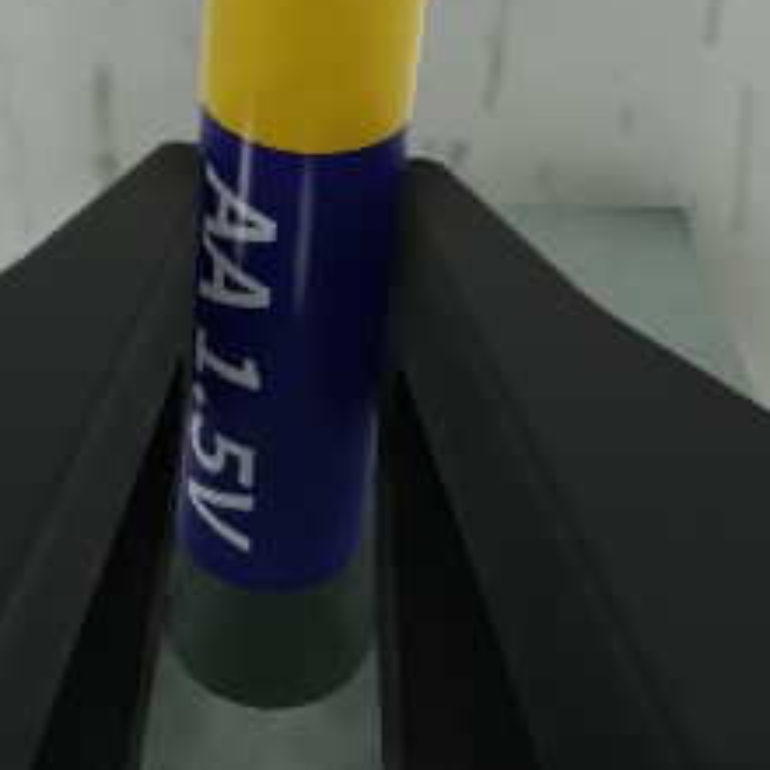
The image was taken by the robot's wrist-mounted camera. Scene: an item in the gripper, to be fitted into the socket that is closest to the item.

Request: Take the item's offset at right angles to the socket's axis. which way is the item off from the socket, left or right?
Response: left

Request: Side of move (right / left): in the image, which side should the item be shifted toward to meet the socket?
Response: Right

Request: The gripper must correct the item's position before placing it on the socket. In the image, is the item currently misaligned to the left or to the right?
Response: To the left

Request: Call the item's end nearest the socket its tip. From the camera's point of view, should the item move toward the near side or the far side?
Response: Toward the near side.

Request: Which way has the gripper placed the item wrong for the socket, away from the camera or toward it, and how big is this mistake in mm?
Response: Away from the camera, 5 mm.

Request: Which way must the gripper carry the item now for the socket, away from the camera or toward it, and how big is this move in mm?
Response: Toward the camera, 5 mm.

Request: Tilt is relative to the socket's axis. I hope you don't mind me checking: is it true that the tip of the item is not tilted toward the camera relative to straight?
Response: No

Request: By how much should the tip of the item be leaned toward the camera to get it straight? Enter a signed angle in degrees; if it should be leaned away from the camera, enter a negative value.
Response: -4°
